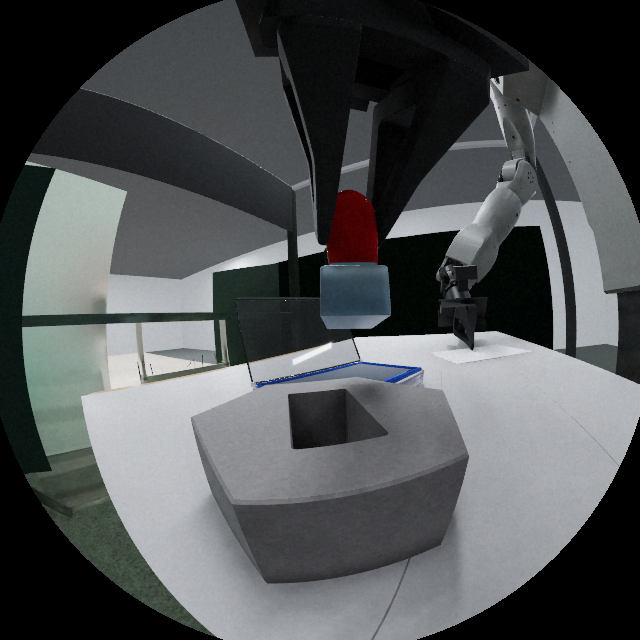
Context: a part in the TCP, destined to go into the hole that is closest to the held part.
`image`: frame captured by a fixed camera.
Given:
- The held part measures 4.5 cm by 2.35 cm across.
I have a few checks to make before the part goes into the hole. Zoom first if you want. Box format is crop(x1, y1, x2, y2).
crop(180, 120, 540, 480)
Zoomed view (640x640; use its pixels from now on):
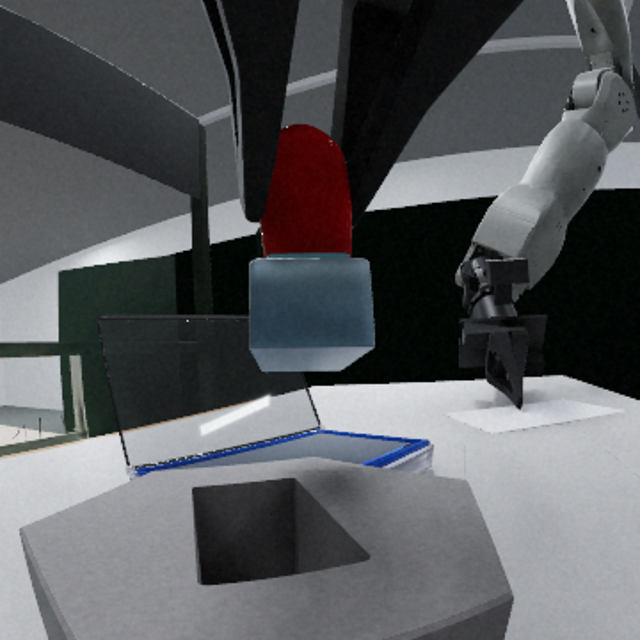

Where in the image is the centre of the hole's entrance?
(260, 517)

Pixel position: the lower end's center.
(306, 362)

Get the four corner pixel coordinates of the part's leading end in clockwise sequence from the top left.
(249, 348), (376, 346), (341, 370), (261, 371)

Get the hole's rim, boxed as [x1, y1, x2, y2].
[191, 477, 373, 586]

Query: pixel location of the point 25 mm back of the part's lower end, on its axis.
(303, 262)

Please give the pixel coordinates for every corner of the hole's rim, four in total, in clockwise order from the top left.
(191, 487), (294, 477), (373, 559), (197, 586)

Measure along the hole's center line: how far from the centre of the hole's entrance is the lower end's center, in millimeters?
29.2 mm

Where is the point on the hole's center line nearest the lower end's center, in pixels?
(251, 367)

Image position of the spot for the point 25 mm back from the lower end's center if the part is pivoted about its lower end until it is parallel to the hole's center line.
(299, 258)

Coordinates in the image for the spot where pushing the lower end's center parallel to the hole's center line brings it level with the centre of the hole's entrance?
(311, 481)

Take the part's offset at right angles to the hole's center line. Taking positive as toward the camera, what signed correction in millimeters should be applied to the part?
+21.4 mm

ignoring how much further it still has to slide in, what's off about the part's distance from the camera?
it's too far

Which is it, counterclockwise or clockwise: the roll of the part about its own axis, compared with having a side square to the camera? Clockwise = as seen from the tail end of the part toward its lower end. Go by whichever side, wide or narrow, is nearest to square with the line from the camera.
Counterclockwise

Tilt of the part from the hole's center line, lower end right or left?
Left

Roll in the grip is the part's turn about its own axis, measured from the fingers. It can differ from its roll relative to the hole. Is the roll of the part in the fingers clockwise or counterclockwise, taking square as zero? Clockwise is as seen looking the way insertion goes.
Clockwise

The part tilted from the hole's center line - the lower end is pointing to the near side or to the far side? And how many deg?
8 degrees to the near side

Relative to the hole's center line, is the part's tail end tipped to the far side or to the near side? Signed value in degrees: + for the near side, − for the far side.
-8

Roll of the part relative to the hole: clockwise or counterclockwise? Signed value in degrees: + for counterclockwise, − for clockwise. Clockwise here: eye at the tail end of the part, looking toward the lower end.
-13

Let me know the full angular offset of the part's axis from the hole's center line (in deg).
8
